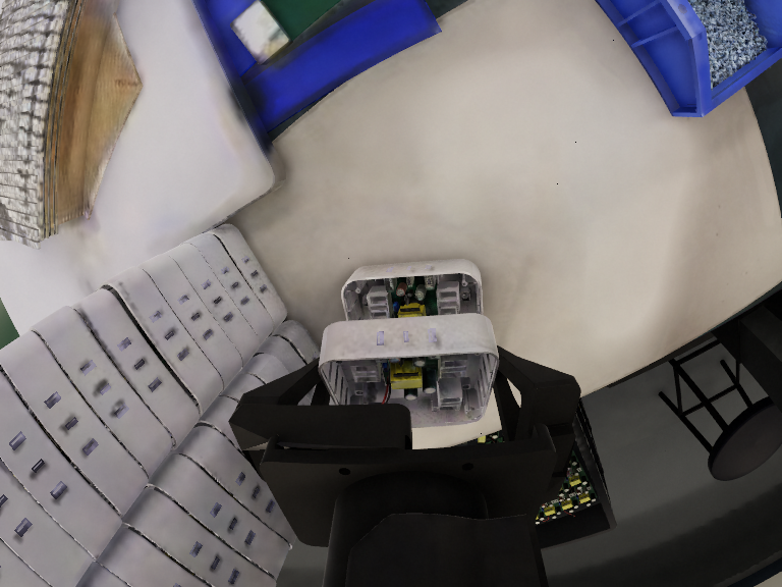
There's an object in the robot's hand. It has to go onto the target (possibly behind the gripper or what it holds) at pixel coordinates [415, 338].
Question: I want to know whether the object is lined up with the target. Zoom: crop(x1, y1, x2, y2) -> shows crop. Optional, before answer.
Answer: crop(290, 150, 580, 440)
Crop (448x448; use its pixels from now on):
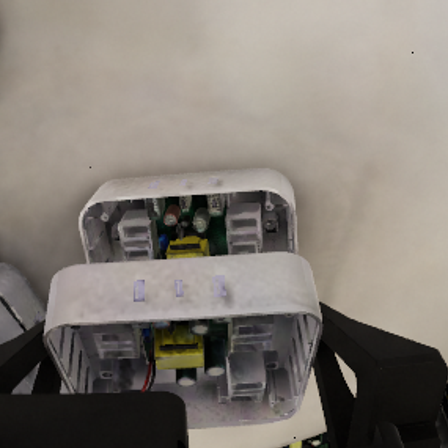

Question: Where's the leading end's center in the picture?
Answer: [185, 329]

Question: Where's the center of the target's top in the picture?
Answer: [193, 291]

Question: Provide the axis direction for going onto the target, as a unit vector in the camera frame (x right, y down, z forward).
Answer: [0.19, -0.42, 0.89]

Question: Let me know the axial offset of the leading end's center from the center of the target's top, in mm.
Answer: 29.9

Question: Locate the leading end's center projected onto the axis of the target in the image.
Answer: [183, 330]

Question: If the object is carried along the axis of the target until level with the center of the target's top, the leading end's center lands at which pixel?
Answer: [195, 291]

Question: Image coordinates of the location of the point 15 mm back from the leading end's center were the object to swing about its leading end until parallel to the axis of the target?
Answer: [179, 352]

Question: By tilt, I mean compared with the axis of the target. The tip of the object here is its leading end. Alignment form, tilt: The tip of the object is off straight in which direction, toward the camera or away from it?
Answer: The tip is off straight by 21° toward the camera.

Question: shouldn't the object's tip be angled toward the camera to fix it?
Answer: no

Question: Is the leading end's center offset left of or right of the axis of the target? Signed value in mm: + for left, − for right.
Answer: -0.8

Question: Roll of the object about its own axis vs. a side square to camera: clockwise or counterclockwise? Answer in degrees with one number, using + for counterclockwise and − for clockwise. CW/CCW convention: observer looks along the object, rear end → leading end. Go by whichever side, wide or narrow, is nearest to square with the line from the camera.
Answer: 2

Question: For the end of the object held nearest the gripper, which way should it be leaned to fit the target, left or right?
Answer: left

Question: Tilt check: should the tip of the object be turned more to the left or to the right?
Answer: right

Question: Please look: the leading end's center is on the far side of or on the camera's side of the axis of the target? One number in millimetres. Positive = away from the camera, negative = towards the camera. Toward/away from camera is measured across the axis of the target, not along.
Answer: -0.4

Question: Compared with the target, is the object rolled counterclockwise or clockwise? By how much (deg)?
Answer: 6 degrees clockwise

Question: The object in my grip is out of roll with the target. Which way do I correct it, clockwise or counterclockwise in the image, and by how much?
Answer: Counterclockwise, by 6°.
